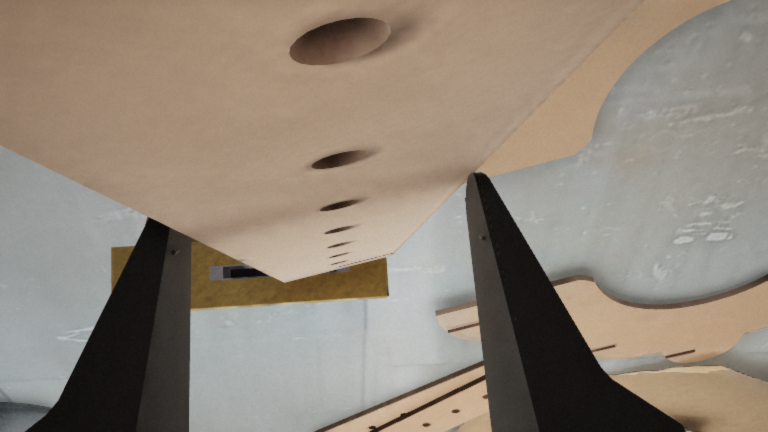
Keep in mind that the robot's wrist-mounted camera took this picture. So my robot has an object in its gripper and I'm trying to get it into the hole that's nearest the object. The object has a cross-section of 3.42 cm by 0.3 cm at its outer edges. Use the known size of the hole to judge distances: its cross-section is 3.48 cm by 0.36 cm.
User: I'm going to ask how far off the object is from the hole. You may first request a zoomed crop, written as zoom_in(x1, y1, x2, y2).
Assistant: zoom_in(170, 72, 530, 432)
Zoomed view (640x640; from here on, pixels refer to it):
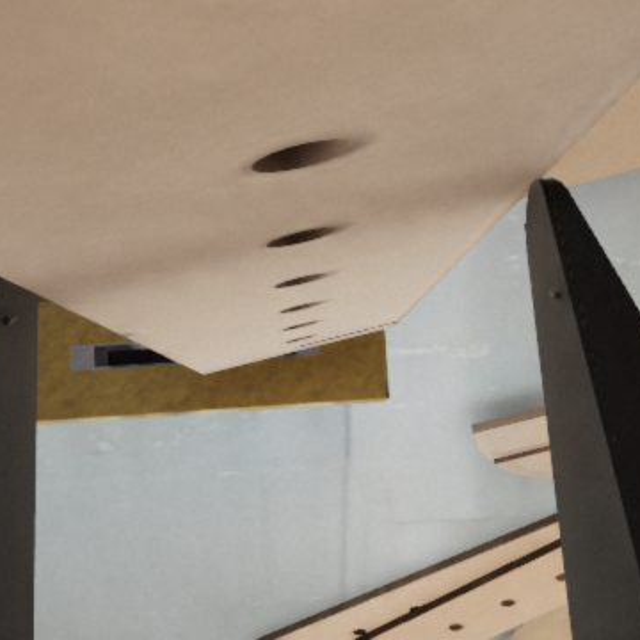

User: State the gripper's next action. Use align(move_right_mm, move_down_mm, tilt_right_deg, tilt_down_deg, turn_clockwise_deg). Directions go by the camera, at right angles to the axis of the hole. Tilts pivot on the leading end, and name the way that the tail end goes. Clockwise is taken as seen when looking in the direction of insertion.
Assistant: align(-17.7, 1.5, -1, 0, 11)

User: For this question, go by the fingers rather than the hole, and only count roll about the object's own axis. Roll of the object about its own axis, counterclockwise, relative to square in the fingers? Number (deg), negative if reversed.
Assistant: +11
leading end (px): x=297, y=341
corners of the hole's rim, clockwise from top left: x=93, y=346, x=295, y=333, x=296, y=354, x=94, y=367
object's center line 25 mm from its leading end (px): x=297, y=330
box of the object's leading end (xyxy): [199, 309, 395, 374]
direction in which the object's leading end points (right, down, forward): [-0.07, 0.14, 0.99]
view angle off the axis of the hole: 8 degrees

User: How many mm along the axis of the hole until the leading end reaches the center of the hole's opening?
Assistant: Hard to tell when looking along the axis: roughly 0 to 16 mm. A side view would help.
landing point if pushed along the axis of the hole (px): x=297, y=342
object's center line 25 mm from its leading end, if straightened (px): x=293, y=329
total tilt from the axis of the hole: 1 degree
